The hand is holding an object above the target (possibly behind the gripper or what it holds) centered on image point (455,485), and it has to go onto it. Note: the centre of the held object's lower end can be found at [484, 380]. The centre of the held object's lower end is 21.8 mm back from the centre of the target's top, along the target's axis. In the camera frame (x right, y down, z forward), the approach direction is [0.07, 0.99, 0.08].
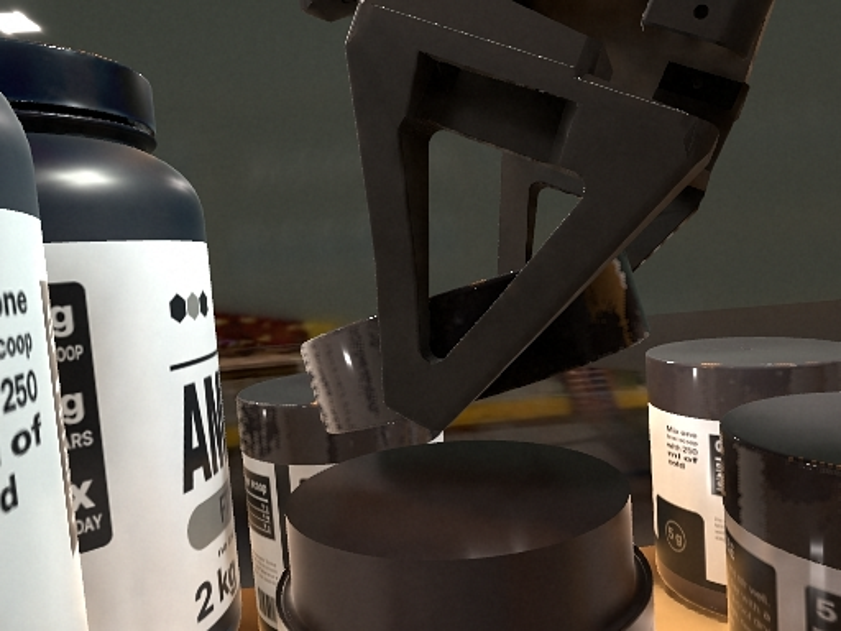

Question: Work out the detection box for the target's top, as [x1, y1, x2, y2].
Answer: [284, 439, 631, 559]

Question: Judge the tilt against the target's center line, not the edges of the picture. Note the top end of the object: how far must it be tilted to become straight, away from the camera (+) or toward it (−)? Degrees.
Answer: -6°

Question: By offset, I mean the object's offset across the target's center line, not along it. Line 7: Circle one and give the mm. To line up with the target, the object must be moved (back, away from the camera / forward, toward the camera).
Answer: Forward, toward the camera, 23 mm

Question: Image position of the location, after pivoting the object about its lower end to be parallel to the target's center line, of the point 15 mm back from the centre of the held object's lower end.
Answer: [481, 326]

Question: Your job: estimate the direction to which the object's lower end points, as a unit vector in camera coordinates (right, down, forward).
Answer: [0.29, 0.96, -0.04]

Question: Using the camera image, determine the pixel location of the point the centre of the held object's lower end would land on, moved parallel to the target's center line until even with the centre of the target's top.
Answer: [489, 456]

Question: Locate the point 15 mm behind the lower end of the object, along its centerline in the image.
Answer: [468, 328]

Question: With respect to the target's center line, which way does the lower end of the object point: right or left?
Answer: Right

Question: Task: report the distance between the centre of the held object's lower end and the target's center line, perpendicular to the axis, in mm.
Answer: 25
